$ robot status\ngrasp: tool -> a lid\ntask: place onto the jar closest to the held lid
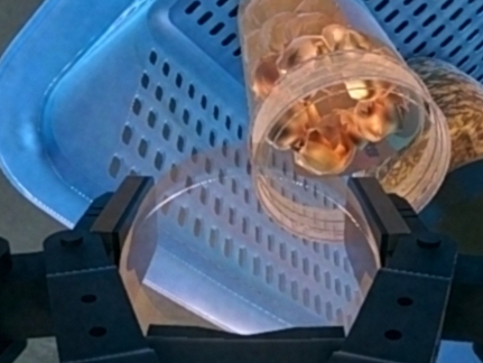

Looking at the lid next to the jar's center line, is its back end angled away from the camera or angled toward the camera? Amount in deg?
Toward, 15°
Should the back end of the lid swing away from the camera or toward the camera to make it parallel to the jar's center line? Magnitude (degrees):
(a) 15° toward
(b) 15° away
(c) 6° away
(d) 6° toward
b
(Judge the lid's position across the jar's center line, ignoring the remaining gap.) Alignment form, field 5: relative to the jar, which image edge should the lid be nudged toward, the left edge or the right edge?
Right edge
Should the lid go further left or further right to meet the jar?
right
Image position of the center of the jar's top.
x=355, y=168
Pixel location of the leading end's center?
x=250, y=255
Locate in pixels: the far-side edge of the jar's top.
x=365, y=241
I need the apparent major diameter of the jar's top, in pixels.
203 px
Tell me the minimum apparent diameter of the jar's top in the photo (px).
160 px
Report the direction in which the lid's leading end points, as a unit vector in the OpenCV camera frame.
[0.03, -0.22, 0.97]
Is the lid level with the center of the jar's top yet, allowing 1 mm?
No
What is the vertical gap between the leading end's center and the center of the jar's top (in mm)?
27.1 mm
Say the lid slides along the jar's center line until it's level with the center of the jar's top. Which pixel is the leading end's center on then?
x=243, y=184
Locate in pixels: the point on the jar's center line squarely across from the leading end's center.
x=379, y=236
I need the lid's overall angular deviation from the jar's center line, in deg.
15°
